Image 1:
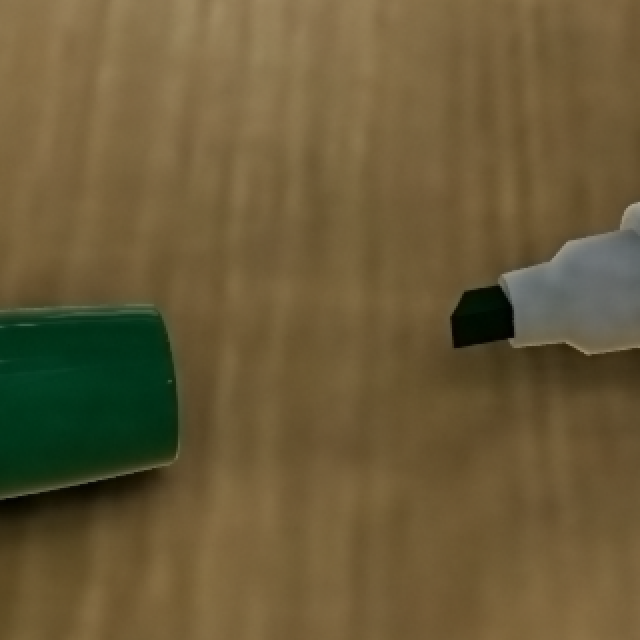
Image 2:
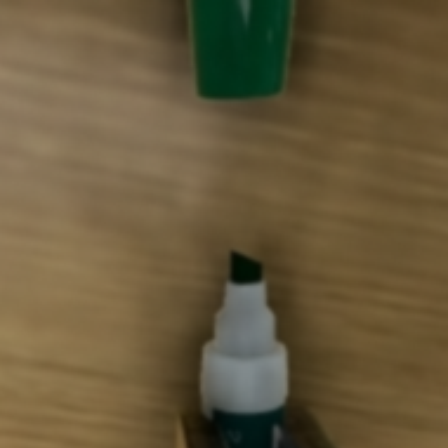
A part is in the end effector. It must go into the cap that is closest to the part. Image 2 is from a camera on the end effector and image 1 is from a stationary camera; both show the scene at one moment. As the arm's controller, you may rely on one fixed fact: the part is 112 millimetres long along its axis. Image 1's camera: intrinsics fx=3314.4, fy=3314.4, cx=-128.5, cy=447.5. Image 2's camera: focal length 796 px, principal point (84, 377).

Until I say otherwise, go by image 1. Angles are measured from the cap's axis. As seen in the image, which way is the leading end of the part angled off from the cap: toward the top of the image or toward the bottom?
bottom
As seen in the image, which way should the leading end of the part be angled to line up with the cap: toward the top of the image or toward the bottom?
top
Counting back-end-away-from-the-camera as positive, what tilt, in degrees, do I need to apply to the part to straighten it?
4 degrees
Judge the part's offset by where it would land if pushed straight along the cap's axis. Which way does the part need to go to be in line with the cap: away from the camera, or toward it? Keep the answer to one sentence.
It needs to go away from the camera.
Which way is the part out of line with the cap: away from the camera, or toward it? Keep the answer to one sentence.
It is out of line toward the camera.
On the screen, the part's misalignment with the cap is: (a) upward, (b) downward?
(a) upward
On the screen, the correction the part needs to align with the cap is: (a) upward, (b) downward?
(b) downward
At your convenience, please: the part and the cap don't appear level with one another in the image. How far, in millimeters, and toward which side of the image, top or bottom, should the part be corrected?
Toward the bottom, 2.1 mm
